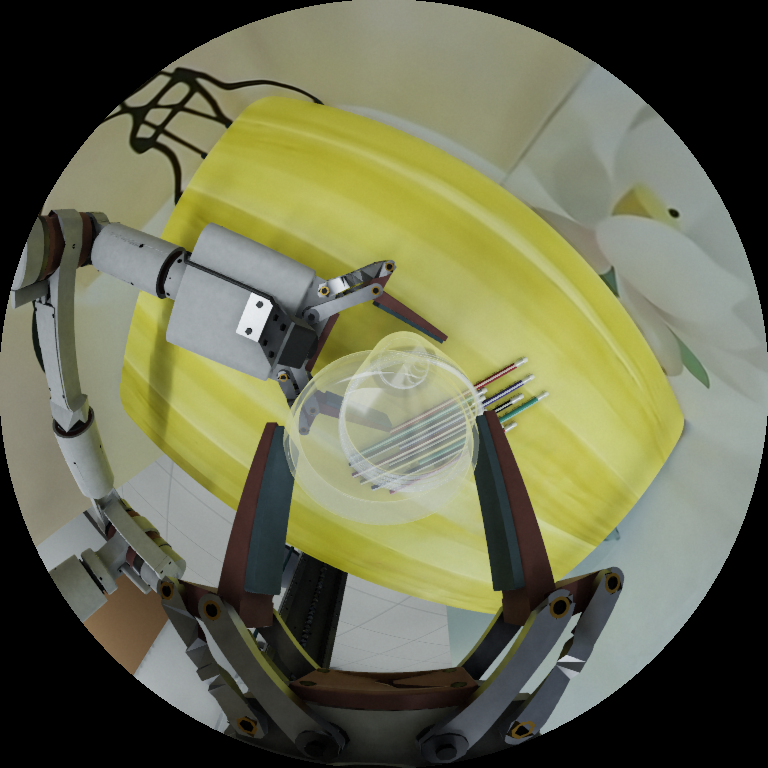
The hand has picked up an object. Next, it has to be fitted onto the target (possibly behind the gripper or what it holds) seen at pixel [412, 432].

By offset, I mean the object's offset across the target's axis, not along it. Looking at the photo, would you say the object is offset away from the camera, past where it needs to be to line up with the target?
No
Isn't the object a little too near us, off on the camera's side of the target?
Yes
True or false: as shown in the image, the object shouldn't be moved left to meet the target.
True
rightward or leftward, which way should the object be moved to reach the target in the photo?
rightward
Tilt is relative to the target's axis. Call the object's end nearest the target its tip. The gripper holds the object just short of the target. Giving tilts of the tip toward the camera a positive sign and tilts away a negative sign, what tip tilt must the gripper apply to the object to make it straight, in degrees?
-5.0°
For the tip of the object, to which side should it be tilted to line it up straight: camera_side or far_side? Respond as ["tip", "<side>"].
["tip", "far_side"]
